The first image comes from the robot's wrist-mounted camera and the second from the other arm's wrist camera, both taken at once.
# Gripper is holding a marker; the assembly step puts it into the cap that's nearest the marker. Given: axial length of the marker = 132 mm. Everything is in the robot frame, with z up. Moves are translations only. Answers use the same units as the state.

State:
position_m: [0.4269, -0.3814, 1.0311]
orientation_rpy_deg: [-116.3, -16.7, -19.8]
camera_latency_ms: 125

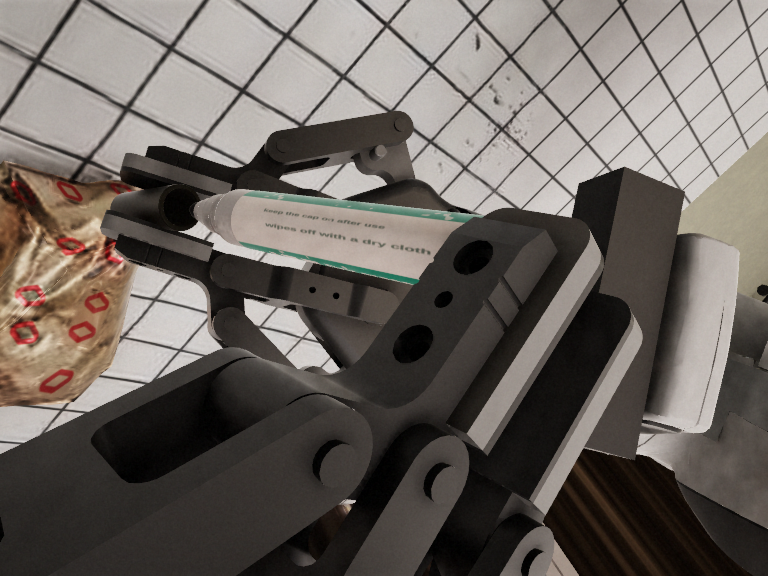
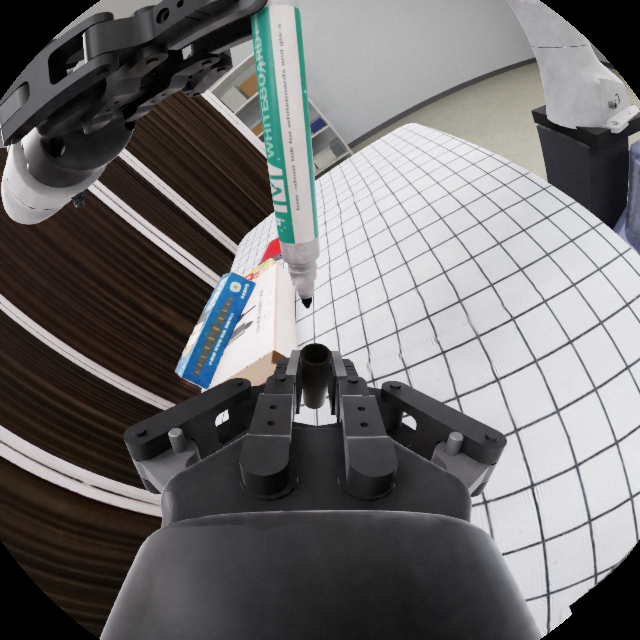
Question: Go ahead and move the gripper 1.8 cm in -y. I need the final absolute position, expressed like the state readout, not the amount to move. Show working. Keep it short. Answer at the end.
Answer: Now at [0.4269, -0.3814, 1.0311]
Move by [0.0000, -0.0180, 0.0000]
x: 0.4269 + 0.0000 = 0.4269
y: -0.3814 - 0.0180 = -0.3994
z: 1.0311 + 0.0000 = 1.0311
Answer: [0.4269, -0.3994, 1.0311]
